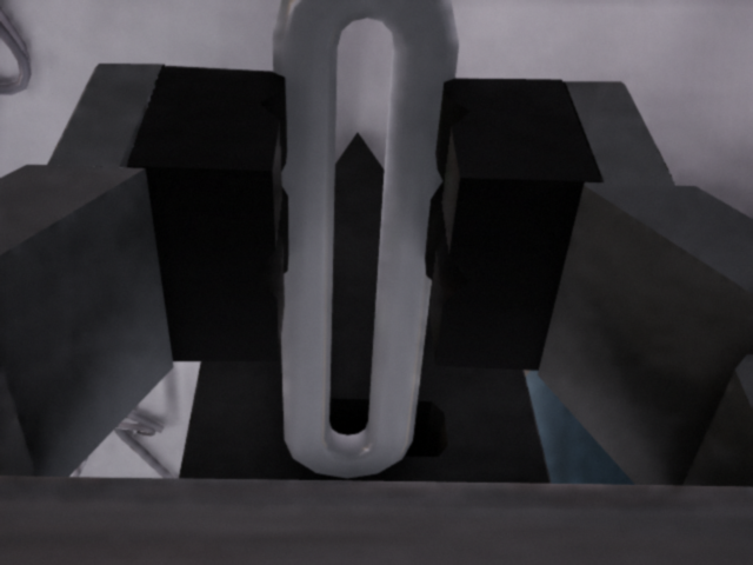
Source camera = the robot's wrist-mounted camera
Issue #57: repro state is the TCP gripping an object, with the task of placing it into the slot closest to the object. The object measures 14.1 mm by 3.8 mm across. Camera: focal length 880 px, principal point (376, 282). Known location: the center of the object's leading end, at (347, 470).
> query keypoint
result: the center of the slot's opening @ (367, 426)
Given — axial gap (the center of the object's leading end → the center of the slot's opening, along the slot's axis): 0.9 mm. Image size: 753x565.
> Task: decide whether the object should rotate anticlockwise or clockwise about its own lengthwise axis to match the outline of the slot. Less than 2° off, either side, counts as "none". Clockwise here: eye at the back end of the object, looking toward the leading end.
none
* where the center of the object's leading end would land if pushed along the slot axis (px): (346, 475)

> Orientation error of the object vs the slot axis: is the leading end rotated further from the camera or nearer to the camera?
further

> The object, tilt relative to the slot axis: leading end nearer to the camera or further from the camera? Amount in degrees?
further, 4°

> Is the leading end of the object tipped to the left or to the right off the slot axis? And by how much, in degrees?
right, 1°

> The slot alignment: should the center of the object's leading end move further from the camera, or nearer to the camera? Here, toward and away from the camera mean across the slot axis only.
further

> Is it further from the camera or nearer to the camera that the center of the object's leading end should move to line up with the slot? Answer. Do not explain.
further

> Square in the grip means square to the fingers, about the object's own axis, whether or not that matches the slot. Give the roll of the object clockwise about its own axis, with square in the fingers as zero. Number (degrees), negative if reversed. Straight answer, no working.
-1
